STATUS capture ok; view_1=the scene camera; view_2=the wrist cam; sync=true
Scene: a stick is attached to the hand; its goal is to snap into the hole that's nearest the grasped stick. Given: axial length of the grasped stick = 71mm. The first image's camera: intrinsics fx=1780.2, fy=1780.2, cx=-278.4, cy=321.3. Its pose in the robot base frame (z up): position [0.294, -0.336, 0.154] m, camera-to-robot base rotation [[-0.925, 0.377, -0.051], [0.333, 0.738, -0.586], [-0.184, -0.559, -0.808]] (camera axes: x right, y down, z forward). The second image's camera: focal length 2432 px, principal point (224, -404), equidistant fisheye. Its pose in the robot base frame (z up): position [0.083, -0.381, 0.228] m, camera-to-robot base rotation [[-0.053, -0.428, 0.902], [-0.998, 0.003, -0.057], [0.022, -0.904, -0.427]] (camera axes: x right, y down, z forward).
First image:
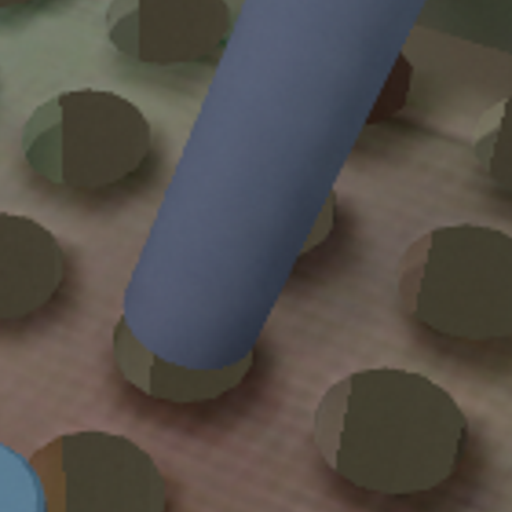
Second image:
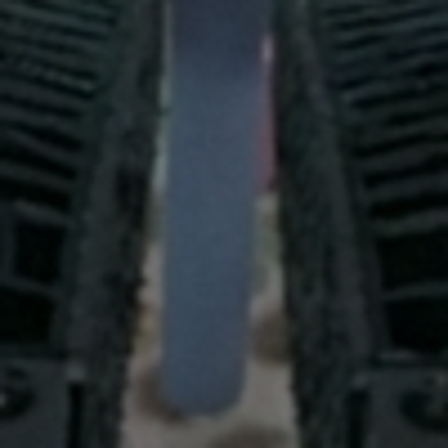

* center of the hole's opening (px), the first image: (183, 343)
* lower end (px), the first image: (189, 316)
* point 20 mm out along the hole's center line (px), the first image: (192, 144)
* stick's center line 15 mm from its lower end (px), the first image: (266, 147)
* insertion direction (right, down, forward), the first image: [0.18, 0.56, 0.81]
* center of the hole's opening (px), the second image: (199, 393)
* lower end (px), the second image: (202, 379)
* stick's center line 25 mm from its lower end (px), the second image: (208, 246)
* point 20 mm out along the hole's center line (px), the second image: (203, 245)
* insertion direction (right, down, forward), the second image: [-0.02, 0.90, 0.43]
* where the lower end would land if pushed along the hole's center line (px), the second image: (202, 397)
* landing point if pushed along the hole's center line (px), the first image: (188, 338)
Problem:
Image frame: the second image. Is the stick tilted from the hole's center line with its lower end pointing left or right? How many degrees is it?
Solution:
0.6 deg left
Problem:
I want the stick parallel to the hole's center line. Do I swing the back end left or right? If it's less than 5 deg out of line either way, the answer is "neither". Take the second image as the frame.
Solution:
neither
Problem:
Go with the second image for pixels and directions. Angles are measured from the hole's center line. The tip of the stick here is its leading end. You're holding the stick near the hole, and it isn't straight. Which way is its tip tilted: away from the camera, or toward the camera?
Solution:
away
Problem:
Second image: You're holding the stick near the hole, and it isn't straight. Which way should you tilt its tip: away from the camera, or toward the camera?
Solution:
toward
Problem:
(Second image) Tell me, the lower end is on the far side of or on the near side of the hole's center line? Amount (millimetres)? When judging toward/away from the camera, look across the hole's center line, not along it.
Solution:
0.5 mm to the near side
